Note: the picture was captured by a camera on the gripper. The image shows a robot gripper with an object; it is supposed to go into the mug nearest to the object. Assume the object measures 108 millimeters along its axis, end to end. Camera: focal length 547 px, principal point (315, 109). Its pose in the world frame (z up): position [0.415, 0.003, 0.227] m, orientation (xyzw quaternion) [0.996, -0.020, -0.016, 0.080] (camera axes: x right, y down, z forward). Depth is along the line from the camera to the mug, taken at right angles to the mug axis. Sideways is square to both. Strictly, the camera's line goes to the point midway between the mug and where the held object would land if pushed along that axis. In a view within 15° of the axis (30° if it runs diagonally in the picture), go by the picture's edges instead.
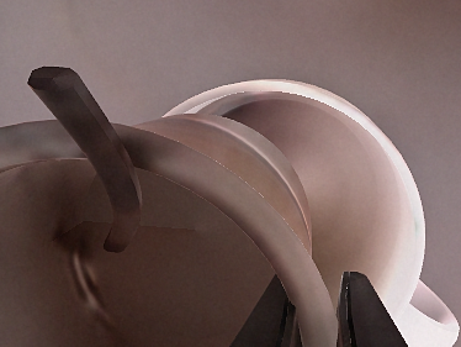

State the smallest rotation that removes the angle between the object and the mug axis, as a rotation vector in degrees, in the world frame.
[4, -1, 0]
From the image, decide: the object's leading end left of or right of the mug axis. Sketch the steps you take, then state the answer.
Leading end at (196, 227), mug at (265, 240)
Gap along the axis ≈ 5.5 mm
Pushed straight in, it lands at (200, 221)
Its miss has a component of 67.1 px left
Scale that way ≈ 3.14 px/mm
Offset = 67.1 / 3.14 = 21.4 mm
Final answer: left
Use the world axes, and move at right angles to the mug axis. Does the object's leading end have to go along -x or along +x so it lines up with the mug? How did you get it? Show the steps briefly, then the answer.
Move right ≈ 21.4 mm, along [0.89, -0.46, 0.00]
Move farther from the camera ≈ -3.2 mm, along [-0.46, -0.89, 0.00]
x: 21.4 × 0.89 + -3.2 × -0.46 = 20.5 mm
Final answer: +x
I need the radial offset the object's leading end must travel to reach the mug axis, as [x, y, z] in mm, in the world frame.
[20.4, -7.1, 0.0]
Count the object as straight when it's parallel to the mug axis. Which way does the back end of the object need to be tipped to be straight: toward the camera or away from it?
The back end needs to be tipped away from the camera.
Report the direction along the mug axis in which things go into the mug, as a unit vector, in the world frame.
[0.00, 0.00, -1.00]
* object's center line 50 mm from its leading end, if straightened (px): (140, 312)
